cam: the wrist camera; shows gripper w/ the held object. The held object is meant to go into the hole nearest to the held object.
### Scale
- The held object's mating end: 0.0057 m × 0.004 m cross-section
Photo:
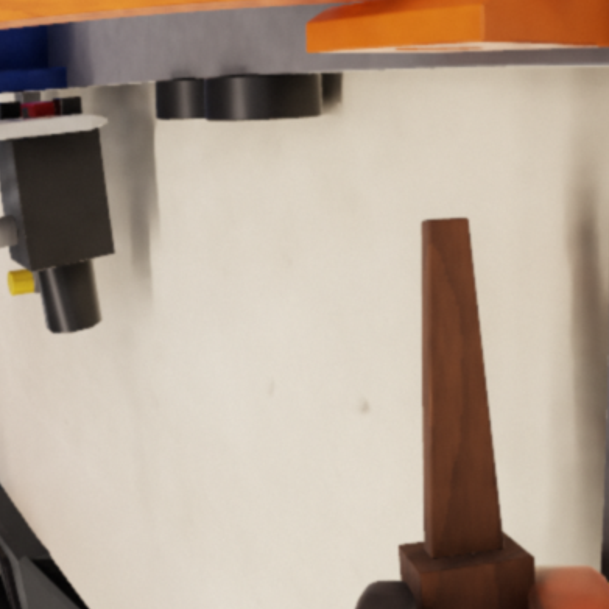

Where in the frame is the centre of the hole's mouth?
(437, 47)

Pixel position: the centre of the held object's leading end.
(444, 218)

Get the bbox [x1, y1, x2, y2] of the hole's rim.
[398, 45, 477, 49]

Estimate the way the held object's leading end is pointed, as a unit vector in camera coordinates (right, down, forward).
[-0.05, -1.00, -0.04]

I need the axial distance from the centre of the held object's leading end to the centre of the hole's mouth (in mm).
20

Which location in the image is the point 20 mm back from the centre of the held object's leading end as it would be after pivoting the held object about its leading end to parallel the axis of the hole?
(450, 382)

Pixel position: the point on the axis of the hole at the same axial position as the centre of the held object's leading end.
(443, 219)

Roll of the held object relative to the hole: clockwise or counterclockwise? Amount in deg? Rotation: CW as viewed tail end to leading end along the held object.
15.0° clockwise

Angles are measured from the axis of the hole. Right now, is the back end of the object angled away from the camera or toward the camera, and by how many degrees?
Toward the camera, 9.7 degrees

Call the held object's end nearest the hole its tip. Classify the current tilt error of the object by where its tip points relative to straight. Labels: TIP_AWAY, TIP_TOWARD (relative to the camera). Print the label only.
TIP_AWAY

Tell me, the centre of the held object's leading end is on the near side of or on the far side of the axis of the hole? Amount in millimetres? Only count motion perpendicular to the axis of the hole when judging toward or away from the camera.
Unclear from this view: somewhere between 15 mm to the near side and 9 mm to the far side. I'd look again from closer, or from another side.

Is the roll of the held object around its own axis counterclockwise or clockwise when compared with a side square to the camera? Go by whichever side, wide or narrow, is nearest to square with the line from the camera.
clockwise

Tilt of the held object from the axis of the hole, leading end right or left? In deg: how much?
1.2° left
